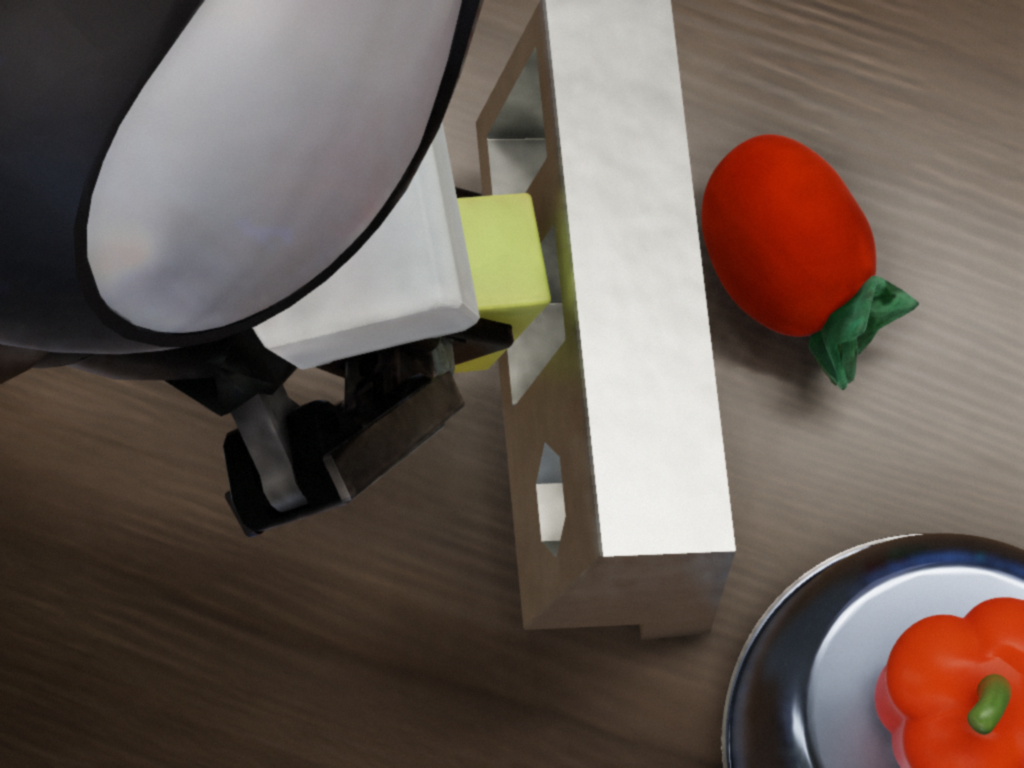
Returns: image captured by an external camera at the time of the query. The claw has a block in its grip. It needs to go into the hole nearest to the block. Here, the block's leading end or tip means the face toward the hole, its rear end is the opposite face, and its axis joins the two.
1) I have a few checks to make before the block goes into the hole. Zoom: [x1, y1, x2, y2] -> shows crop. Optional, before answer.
[230, 120, 650, 540]
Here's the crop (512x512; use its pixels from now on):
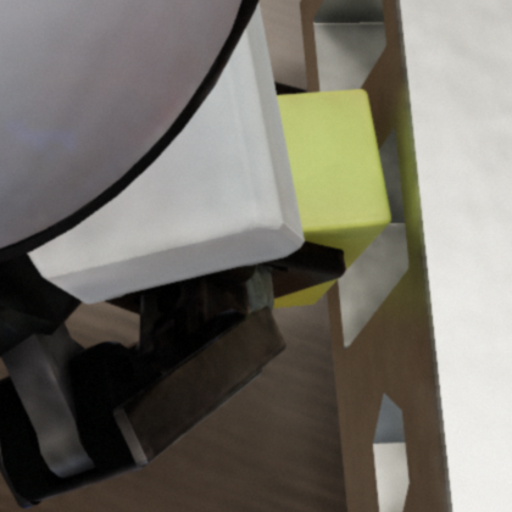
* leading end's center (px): (342, 200)
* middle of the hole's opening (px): (369, 243)
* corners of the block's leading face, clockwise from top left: (367, 86), (394, 223), (318, 305), (294, 178)
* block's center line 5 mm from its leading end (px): (320, 202)
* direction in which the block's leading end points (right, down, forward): [0.95, -0.10, 0.30]
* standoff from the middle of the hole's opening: 5.3 mm
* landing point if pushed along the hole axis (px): (366, 199)
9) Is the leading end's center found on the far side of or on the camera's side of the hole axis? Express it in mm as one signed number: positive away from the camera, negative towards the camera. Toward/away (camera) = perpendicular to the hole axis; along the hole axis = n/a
+1.9
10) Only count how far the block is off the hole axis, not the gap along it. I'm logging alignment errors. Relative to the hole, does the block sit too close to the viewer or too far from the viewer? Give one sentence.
It sits too far from the viewer.
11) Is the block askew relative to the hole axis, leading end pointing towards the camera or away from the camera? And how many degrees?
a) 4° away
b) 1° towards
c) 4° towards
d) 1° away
a
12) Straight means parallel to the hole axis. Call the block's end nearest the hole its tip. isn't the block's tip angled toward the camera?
no
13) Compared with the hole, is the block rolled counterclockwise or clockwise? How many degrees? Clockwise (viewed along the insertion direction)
1° clockwise
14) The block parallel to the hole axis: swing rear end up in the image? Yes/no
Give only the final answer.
yes
